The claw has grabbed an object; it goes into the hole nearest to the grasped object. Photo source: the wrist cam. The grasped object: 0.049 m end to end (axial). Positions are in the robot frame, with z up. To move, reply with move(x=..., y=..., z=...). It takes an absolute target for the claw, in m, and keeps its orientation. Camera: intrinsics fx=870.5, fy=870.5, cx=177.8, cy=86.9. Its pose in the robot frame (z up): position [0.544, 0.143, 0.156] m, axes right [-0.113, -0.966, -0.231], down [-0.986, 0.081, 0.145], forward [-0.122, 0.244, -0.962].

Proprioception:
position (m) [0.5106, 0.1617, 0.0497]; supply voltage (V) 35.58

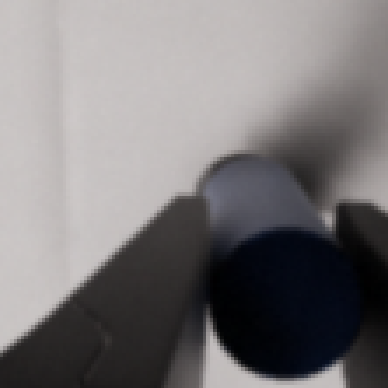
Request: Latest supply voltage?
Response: 35.58 V

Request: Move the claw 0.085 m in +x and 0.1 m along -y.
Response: move(x=0.5956, y=0.0617, z=0.0497)
